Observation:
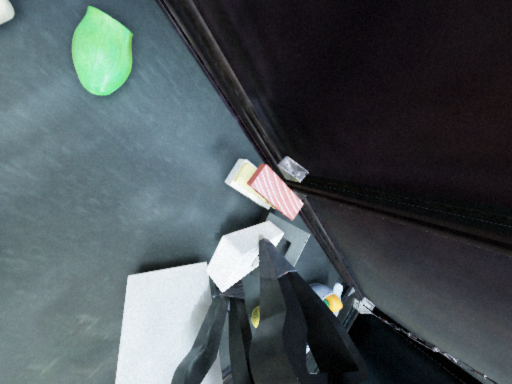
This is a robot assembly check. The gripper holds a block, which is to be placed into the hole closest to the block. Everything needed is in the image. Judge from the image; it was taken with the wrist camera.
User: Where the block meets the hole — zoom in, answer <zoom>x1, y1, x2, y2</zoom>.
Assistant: <zoom>190, 170, 310, 290</zoom>
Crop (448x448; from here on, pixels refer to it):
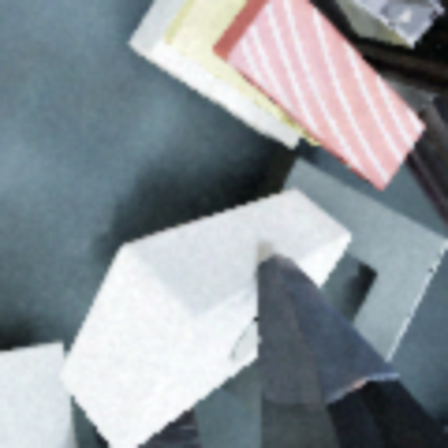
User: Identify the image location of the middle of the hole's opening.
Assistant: (314, 307)
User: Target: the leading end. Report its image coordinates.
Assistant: (294, 258)
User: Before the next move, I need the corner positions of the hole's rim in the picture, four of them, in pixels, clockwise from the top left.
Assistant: (311, 231), (379, 271), (318, 389), (253, 341)
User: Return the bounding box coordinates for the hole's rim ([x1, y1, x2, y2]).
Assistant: [253, 231, 379, 389]
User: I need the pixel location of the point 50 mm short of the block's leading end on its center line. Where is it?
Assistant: (187, 316)
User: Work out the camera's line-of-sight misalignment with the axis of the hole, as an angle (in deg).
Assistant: 14 degrees
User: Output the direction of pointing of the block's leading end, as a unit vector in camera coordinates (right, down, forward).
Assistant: [0.54, -0.01, 0.84]
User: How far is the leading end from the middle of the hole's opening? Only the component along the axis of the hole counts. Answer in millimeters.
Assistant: Can't tell exactly when looking along the axis: about 2 to 22 mm. A side view would help.
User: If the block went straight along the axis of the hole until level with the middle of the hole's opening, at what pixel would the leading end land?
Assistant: (302, 257)
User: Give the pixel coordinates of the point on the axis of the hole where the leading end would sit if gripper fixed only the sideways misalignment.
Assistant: (306, 310)
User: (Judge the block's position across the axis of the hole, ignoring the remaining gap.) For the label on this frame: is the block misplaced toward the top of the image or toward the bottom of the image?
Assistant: Top
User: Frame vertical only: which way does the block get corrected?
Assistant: Toward the bottom
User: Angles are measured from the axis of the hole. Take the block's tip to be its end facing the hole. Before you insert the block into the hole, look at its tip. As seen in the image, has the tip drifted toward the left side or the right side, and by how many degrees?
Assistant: The right side, 15 degrees
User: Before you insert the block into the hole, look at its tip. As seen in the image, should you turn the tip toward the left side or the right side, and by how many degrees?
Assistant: The left side, 15 degrees
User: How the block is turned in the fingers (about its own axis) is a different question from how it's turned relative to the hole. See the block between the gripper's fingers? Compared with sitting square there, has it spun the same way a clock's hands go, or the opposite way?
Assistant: It has spun the opposite way to a clock's hands, by 19°.
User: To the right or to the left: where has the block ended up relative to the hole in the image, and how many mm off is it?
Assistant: To the left, 3.4 mm
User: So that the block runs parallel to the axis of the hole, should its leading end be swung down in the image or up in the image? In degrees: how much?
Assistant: down, 13 degrees
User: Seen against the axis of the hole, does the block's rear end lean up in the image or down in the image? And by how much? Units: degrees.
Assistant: down, 13 degrees
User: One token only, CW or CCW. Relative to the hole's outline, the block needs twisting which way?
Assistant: CCW
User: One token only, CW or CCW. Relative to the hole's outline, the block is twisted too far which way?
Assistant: CW
